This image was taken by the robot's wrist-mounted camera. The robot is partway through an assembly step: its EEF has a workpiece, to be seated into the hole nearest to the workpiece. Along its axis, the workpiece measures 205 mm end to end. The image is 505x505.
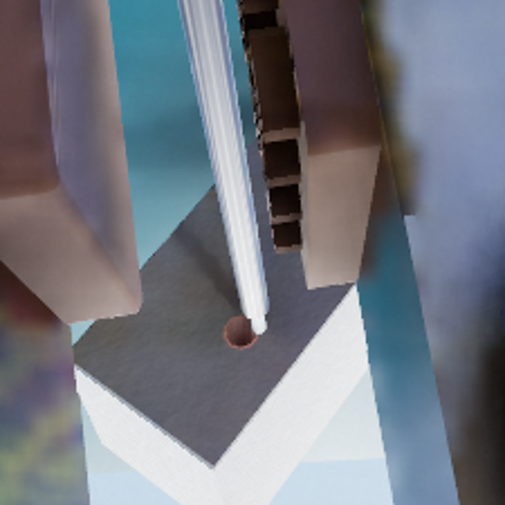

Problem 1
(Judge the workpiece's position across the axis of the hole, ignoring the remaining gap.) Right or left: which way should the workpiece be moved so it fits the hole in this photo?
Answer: left
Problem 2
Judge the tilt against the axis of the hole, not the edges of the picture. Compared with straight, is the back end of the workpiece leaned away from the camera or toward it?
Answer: Toward the camera
